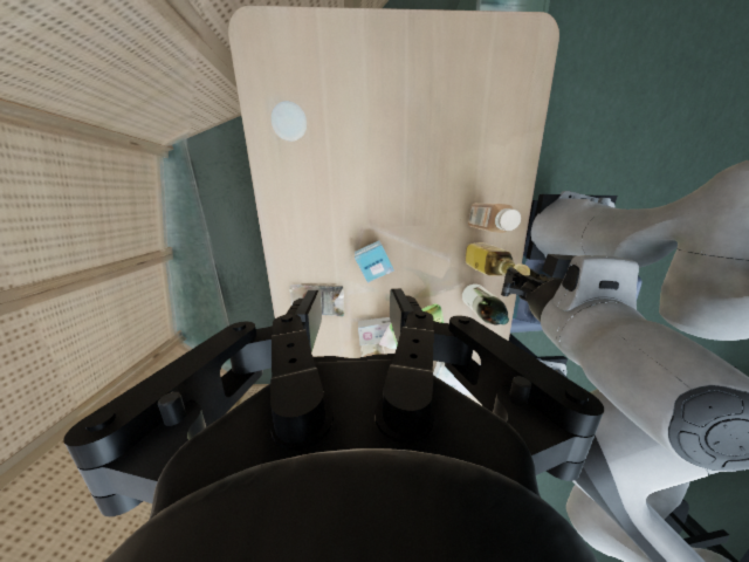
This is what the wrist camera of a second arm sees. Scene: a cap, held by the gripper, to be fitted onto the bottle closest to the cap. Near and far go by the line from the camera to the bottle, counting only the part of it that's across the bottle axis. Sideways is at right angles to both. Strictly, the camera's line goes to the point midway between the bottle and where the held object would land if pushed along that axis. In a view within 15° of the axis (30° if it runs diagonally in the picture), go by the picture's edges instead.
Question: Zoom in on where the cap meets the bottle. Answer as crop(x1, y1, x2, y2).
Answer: crop(470, 210, 590, 330)
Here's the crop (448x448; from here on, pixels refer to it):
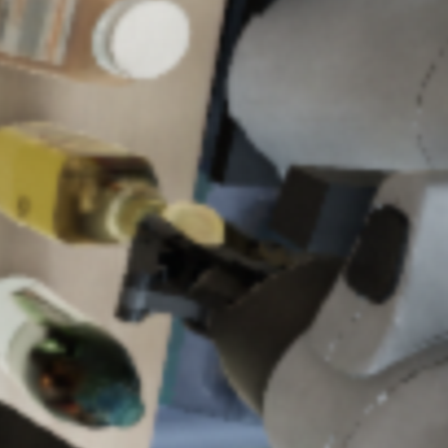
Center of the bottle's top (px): (151, 221)
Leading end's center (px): (182, 229)
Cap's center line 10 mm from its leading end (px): (192, 230)
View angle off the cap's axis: 27 deg
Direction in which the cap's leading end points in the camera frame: [0.06, -0.10, 0.99]
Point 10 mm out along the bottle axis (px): (162, 226)

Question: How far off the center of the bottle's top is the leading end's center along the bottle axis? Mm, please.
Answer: Unclear from this far: roughly 2 to 63 mm. A closer look would settle it.
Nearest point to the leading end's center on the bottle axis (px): (181, 235)
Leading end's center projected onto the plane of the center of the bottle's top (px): (153, 216)
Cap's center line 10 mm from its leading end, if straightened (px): (194, 234)
